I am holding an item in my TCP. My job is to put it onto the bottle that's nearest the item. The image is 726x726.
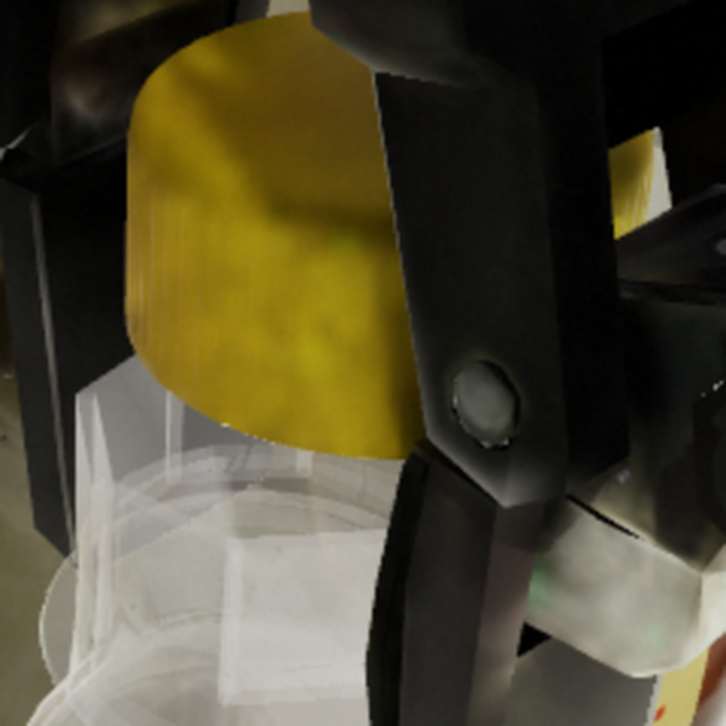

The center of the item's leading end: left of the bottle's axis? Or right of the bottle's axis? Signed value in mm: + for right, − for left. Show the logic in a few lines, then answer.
Leading end at x=371, y=318, bottle at x=278, y=426
Gap along the axis ≈ 5.2 mm
Pushed straight on, it lands at x=365, y=380
Its miss has a component of 82.3 px right
Scale that way ≈ 14.22 px/mm
Offset = 82.3 / 14.22 = 5.8 mm
Final answer: +5.8
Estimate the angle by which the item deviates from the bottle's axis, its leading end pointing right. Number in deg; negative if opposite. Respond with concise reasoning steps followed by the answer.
Leading end at x=371, y=318
10 mm back along its center line: x=382, y=193
If it were straight, that would be at x=385, y=191
The difference has a component of 3.2 px left
At about 14.98 px/mm, that's 3.2 / 14.98 = 0.2 mm
Its back end leans asin(0.2 / 10) = 1° that way, so its leading end points right
Final answer: +1
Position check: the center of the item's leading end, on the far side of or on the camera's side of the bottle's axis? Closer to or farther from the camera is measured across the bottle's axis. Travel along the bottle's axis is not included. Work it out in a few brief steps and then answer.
Leading end at x=371, y=318, bottle at x=278, y=426
Gap along the axis ≈ 5.2 mm
Pushed straight on, it lands at x=365, y=380
Its miss has a component of 53.4 px away from the camera
Scale that way ≈ 7.69 px/mm
Offset = 53.4 / 7.69 = 6.9 mm
Final answer: Far side
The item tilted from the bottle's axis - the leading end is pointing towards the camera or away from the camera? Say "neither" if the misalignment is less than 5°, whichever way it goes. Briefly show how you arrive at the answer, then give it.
If it were straight, the item would be seen about 60° from end-on
It's seen about 58° from end-on
Its back end leans 60 - 58 = 2° towards the camera, so its leading end points away from the camera
Final answer: neither
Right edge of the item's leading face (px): x=625, y=334
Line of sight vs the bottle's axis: 56°
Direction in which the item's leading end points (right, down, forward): [0.03, 0.81, 0.58]
